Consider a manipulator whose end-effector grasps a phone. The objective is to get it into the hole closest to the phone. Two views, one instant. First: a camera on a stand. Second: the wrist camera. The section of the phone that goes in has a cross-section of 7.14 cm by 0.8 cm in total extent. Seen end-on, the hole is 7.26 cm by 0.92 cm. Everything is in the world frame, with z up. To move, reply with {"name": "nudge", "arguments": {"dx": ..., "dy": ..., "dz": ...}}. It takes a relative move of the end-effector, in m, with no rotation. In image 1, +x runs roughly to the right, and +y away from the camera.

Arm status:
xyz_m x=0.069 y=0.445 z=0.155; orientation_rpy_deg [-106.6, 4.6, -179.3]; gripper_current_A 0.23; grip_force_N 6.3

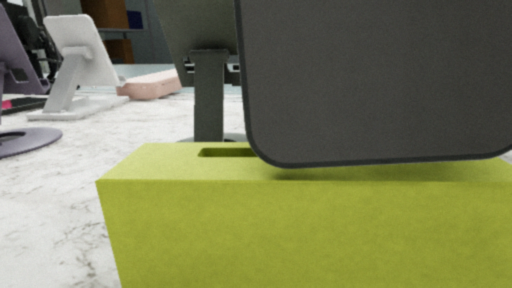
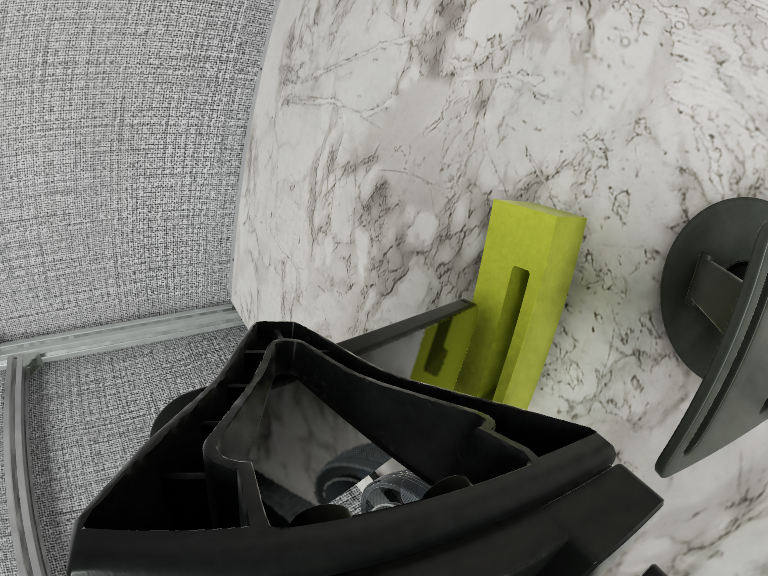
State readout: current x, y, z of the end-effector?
x=0.069 y=0.445 z=0.155

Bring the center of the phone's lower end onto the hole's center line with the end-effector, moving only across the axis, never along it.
{"name": "nudge", "arguments": {"dx": -0.020, "dy": 0.018, "dz": 0.000}}

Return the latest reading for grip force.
6.3 N
